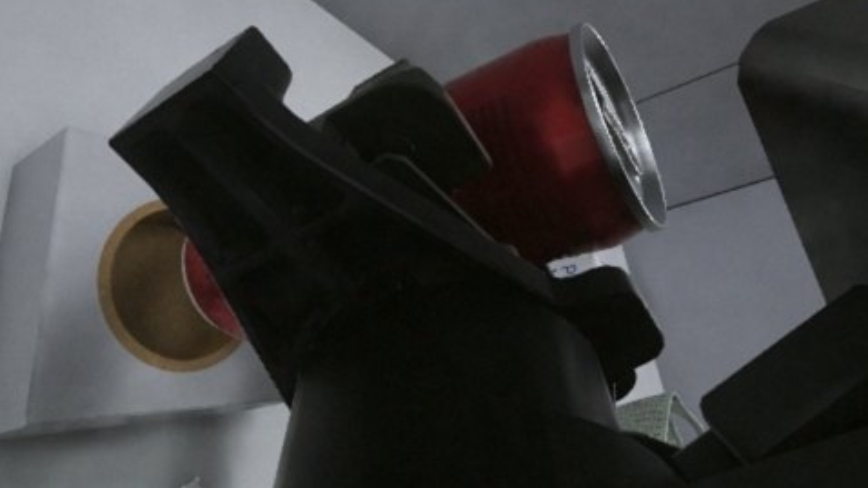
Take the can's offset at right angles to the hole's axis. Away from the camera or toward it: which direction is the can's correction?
Toward the camera.
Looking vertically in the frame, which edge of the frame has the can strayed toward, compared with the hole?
The bottom edge
